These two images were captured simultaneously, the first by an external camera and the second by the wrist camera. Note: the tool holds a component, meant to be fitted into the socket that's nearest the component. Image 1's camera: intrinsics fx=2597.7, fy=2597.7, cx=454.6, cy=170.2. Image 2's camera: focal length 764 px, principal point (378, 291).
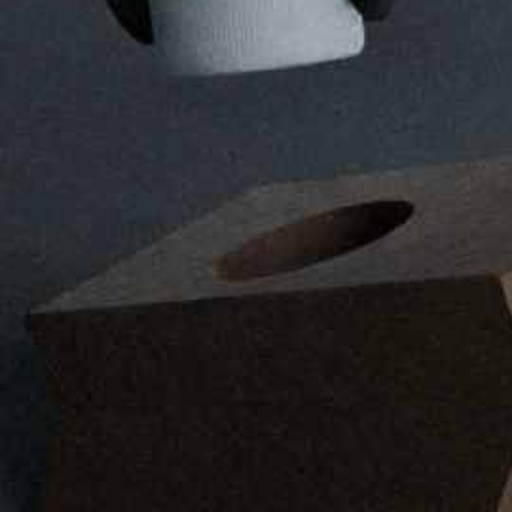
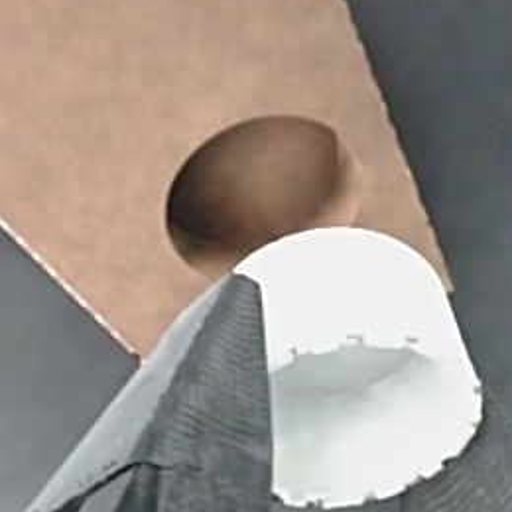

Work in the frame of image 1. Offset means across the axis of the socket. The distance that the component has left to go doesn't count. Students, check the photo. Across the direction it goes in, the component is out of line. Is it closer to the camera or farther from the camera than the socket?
Closer

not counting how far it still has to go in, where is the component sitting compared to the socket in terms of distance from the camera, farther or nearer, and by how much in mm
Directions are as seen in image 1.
nearer, 2 mm

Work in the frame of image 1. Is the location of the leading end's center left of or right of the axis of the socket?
Right

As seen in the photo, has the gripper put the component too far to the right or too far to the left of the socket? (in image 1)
It has put it too far to the right.

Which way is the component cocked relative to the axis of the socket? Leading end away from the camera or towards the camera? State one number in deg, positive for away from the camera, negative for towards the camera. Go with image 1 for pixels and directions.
-5

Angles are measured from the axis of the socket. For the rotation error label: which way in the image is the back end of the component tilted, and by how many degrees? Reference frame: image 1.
Right, 12°

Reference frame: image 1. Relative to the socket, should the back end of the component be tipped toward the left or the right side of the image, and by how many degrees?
Toward the left side, 12 degrees
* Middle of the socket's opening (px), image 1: (313, 239)
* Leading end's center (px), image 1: (262, 64)
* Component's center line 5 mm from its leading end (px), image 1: (258, 29)
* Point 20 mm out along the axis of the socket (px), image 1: (271, 111)
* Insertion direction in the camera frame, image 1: [0.29, 0.93, 0.21]
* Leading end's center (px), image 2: (327, 316)
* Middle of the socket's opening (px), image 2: (268, 206)
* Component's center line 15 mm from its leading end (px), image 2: (344, 408)
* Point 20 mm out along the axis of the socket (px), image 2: (310, 290)
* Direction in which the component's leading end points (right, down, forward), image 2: [-0.17, -0.68, 0.71]
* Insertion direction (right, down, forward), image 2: [-0.38, -0.65, 0.66]
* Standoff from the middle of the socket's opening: 2.7 cm
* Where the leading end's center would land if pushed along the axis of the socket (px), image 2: (266, 195)
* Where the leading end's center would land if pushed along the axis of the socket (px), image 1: (319, 239)
